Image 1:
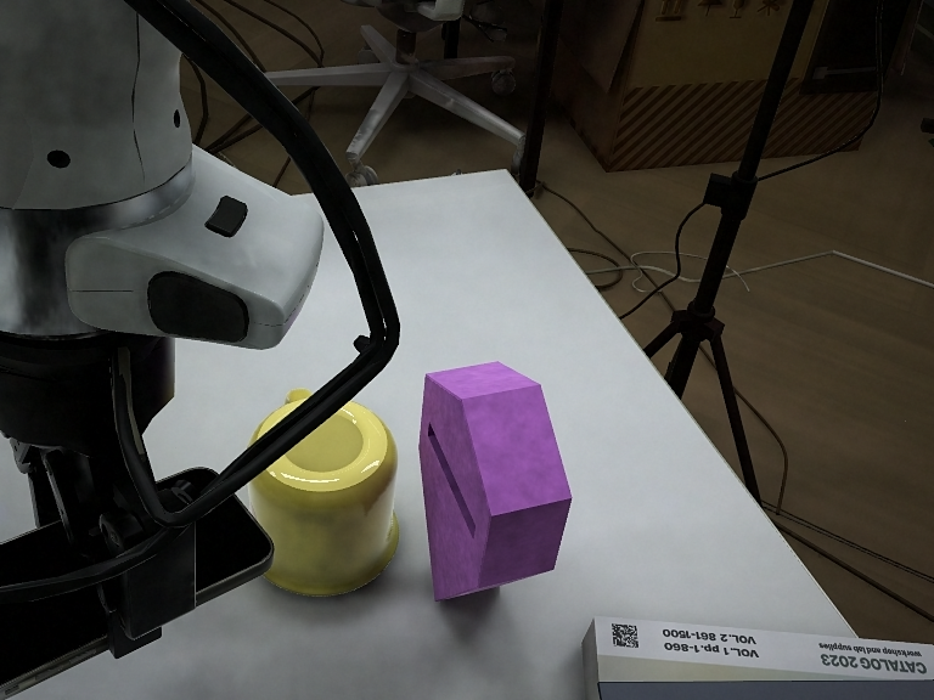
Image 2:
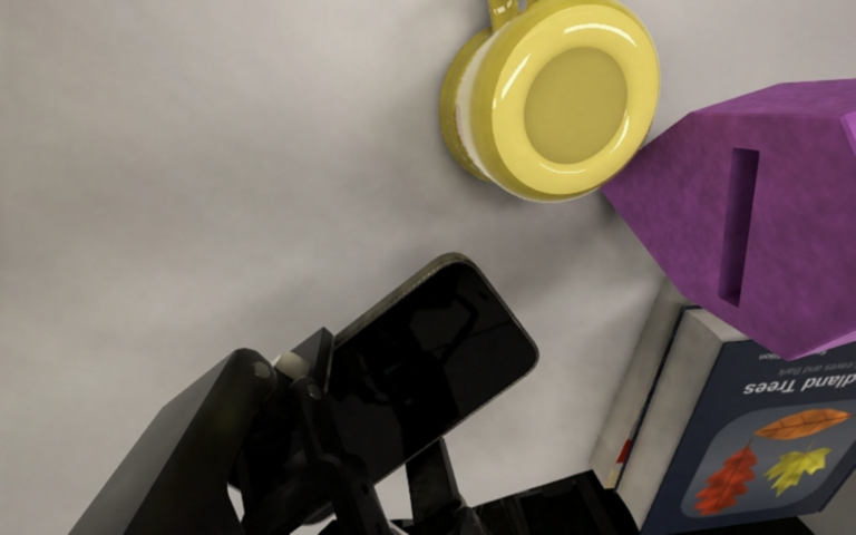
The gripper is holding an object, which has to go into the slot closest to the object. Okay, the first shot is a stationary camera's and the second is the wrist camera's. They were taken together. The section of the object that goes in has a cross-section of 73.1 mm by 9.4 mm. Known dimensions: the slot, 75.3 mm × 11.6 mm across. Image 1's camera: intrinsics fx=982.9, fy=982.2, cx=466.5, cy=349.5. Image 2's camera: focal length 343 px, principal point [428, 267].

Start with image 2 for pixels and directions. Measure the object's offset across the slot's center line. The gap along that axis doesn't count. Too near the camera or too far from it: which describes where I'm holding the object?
Too near the camera.

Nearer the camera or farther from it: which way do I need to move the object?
Farther from it.

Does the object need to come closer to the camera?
No.

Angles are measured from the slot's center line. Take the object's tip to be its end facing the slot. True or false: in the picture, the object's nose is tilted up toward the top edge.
True

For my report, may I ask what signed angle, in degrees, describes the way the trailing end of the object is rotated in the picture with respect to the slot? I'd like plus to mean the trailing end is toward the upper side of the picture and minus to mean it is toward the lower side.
-19°

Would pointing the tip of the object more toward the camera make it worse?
Yes

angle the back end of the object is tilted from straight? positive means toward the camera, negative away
-7°

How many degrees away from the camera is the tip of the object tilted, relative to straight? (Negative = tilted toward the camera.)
-7°
